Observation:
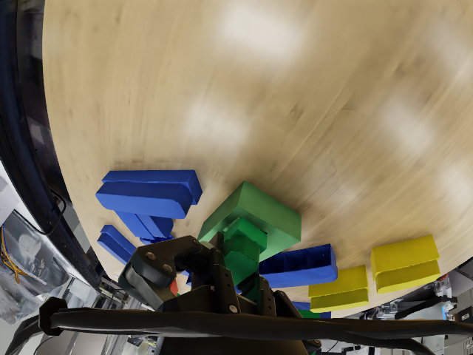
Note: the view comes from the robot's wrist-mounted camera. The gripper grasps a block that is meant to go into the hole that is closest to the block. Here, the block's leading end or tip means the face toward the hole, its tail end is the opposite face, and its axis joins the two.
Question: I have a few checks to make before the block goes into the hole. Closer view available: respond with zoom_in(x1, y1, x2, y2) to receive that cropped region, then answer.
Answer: zoom_in(180, 200, 300, 320)
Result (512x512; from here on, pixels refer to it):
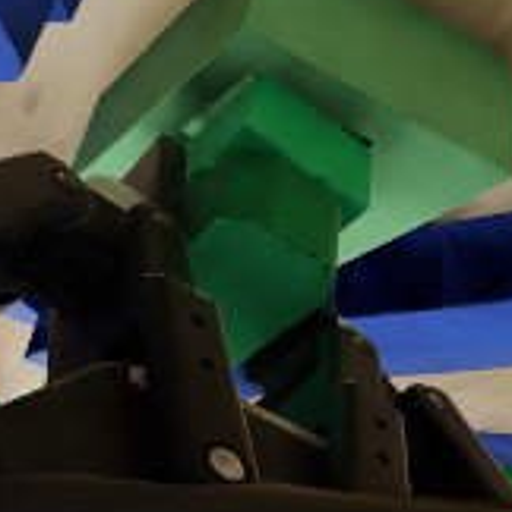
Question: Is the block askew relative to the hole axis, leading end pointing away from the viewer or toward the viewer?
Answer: away
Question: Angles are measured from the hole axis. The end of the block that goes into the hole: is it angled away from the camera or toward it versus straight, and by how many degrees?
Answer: Away from the camera, 19°
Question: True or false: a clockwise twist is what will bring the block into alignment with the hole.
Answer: False
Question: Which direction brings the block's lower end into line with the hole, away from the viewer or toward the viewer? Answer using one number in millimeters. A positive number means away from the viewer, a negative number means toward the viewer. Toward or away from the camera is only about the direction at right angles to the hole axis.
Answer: +6.5
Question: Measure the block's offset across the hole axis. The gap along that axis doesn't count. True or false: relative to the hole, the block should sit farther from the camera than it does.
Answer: True
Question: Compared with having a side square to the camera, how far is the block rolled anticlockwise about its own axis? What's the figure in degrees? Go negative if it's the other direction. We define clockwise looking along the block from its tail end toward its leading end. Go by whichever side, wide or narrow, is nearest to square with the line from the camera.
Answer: -27
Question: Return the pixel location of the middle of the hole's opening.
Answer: [235, 165]
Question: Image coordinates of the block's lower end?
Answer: [228, 193]
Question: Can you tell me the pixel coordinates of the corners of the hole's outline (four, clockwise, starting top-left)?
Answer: [117, 180], [248, 74], [375, 143], [225, 233]
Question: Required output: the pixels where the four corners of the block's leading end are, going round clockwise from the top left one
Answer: [99, 226], [259, 69], [374, 151], [202, 292]
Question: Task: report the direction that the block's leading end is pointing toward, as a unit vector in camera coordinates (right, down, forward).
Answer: [0.15, -0.38, 0.92]
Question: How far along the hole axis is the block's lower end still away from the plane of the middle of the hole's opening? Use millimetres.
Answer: 11.7 mm
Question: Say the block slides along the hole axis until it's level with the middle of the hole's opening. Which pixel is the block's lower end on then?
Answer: [239, 151]
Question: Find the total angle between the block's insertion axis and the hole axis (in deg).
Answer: 19
